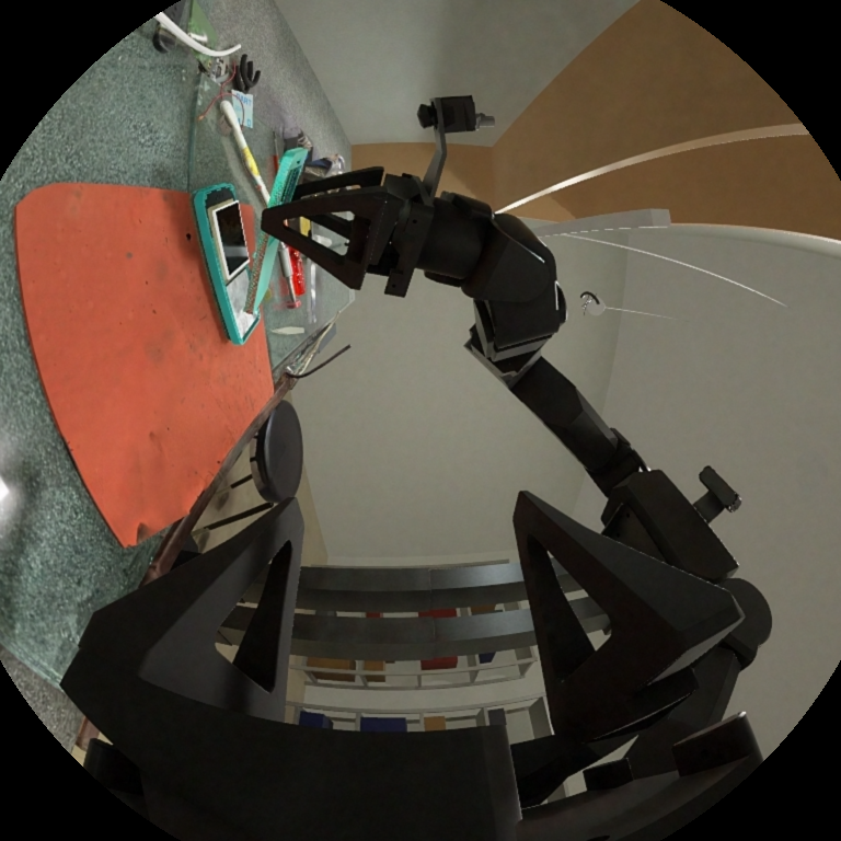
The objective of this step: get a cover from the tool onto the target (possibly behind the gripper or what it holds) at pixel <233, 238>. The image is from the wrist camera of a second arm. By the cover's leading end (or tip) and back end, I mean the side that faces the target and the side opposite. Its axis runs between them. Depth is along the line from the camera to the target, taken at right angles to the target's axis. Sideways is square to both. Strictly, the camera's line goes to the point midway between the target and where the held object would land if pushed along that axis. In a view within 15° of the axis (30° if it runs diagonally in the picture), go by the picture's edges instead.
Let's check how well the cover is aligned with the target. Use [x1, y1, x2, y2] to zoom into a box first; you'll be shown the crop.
[130, 140, 360, 370]
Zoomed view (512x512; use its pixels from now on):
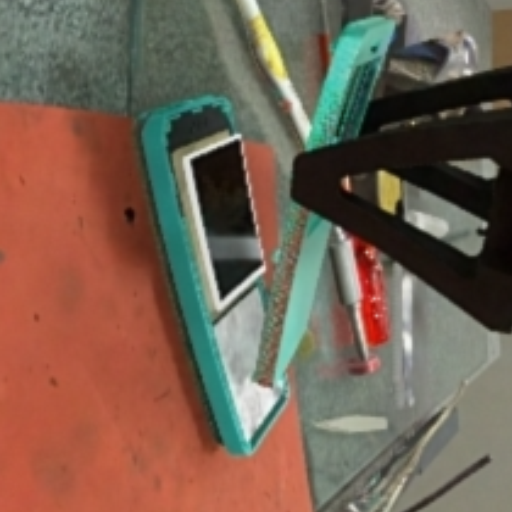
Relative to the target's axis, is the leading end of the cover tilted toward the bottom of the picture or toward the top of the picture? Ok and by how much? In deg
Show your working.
Leading end at [299, 204]
10 mm back along its center line: [327, 210]
If it were straight, that would be at [327, 199]
The difference has a component of 11.3 px toward the bottom of the picture
At about 2.93 px/mm, that's 11.3 / 2.93 = 3.9 mm
Its back end leans asin(3.9 / 10) = 23° that way, so its leading end points toward the top of the picture
So: 23° up
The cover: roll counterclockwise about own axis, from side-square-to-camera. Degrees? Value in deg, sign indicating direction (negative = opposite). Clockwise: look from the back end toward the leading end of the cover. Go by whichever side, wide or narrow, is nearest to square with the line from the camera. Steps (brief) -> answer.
Across its leading end, its midline runs from [268, 353] to [350, 32]
Square to the camera, that would run from [252, 374] to [361, 38]
So it's rolled about 21° counterclockwise
So: 21
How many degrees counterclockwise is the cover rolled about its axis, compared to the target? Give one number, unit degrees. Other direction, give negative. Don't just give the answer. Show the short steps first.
Across its leading end, its midline runs from [268, 353] to [350, 32]
Matched to the target, that would run from [265, 358] to [353, 31]
So it's rolled about 4° counterclockwise
So: 4
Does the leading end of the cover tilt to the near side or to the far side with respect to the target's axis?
near side
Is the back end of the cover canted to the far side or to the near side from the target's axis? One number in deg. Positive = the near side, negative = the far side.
-11
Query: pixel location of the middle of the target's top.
[229, 217]
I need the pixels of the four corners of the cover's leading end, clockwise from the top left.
[328, 41], [367, 26], [286, 322], [248, 389]
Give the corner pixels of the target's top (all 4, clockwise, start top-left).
[186, 155], [241, 133], [267, 270], [221, 311]
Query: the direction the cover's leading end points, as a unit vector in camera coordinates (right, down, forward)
[-0.89, -0.20, -0.40]
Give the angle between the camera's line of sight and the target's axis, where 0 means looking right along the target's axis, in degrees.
62
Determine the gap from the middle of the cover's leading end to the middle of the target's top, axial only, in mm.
26.9
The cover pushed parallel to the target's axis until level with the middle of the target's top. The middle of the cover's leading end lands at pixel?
[228, 218]
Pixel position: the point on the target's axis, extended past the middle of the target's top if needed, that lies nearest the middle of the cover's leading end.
[300, 204]
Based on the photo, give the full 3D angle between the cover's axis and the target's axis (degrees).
25
